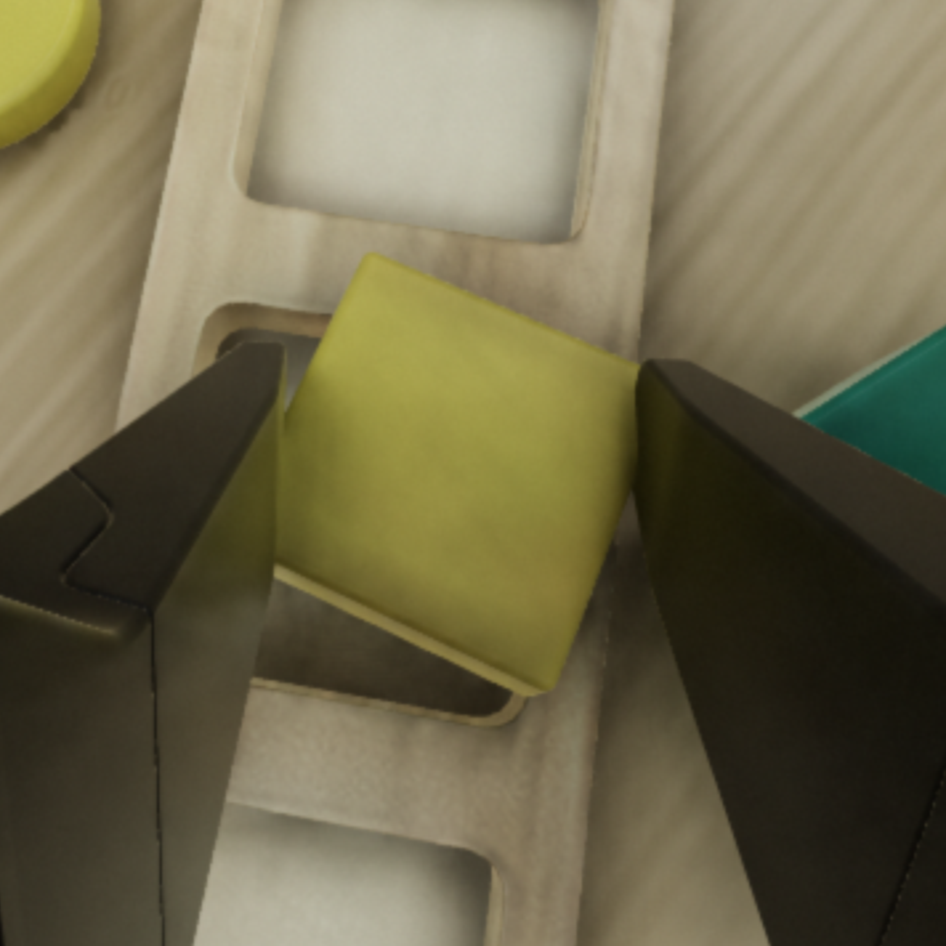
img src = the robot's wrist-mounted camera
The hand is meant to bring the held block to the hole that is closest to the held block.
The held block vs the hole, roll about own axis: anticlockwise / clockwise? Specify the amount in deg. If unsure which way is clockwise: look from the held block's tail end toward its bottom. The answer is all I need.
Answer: Clockwise, 15 degrees

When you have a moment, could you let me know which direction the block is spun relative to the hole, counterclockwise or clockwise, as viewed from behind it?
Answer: Clockwise

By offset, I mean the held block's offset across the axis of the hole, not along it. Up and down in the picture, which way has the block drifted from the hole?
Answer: Up

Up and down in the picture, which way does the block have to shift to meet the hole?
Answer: Down

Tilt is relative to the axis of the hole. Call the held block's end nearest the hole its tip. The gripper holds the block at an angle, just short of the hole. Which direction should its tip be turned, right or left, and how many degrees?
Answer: Right, 3 degrees

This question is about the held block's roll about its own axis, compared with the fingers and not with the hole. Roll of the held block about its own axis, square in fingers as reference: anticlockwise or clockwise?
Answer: Clockwise

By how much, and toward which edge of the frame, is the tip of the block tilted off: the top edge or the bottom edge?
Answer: 6° toward the bottom edge

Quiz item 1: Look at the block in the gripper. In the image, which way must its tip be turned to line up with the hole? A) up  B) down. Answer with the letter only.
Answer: A

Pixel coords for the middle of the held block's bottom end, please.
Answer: [441, 481]

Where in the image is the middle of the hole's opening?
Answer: [357, 504]

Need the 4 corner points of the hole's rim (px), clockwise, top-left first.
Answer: [206, 295], [572, 350], [524, 736], [133, 663]

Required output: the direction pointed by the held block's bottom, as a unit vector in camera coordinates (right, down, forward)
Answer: [0.00, 0.34, 0.94]

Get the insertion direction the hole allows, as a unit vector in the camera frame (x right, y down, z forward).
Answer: [0.06, 0.24, 0.97]

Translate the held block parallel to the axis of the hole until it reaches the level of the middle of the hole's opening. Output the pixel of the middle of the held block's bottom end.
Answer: [438, 487]

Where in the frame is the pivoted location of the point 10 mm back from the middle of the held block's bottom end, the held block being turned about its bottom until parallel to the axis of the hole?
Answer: [447, 468]
